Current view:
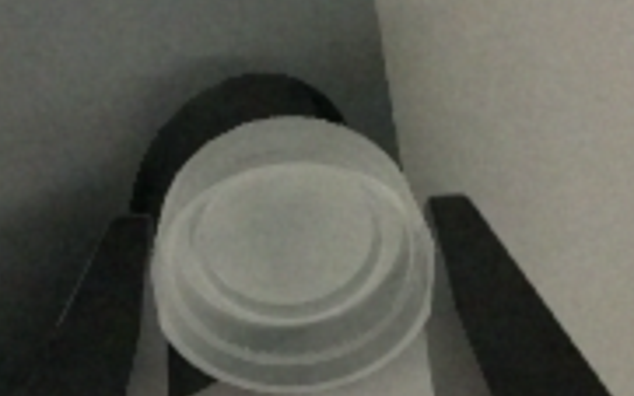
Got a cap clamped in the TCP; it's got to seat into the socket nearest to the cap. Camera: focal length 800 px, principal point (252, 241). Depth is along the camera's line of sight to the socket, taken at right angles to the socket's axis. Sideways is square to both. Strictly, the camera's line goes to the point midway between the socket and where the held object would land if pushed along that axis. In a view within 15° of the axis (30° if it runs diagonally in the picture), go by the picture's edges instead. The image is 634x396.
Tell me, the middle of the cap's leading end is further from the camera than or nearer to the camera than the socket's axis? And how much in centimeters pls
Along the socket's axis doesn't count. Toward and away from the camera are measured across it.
Nearer, 0.06 cm
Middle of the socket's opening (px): (250, 199)
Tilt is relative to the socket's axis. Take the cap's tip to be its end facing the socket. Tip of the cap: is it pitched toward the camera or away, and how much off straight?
Away, 15°
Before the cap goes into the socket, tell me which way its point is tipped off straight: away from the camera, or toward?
Away
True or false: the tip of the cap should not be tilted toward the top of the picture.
True
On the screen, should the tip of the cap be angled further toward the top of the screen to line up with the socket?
No
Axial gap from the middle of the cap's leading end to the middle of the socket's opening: 1.05 cm
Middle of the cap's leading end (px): (287, 229)
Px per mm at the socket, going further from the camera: 6.4
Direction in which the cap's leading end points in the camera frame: [-0.02, -0.56, 0.83]
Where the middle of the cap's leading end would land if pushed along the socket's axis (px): (246, 198)
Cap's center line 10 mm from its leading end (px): (292, 280)
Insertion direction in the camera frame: [-0.46, -0.39, 0.80]
